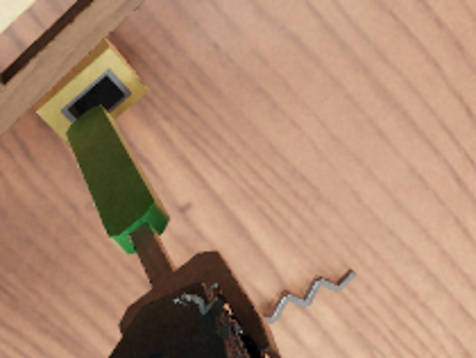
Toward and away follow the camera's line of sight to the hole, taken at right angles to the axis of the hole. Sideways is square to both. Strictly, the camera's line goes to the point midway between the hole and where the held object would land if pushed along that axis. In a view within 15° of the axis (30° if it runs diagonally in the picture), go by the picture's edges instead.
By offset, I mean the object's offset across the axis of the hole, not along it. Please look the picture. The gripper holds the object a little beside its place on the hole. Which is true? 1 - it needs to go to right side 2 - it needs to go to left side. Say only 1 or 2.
1
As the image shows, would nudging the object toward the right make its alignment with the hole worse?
No
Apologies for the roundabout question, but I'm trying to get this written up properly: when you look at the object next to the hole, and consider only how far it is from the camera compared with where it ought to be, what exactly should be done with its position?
Move it closer to the camera
